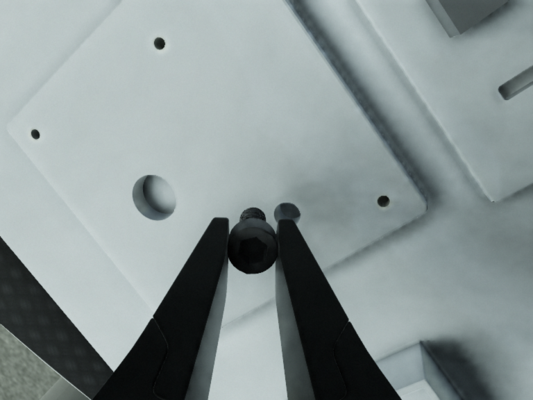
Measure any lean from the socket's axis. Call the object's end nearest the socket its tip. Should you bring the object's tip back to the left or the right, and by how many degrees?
The right, 15°

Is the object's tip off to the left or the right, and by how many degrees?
The left, 15°

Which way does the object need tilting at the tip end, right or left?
Right

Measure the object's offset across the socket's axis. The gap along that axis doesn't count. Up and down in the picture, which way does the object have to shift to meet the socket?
Down

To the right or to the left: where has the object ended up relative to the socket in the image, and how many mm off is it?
To the left, 9 mm

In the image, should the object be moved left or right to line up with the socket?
Right

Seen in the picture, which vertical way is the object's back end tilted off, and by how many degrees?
Up, 4°

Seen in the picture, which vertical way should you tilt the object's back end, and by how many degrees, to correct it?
Down, 4°
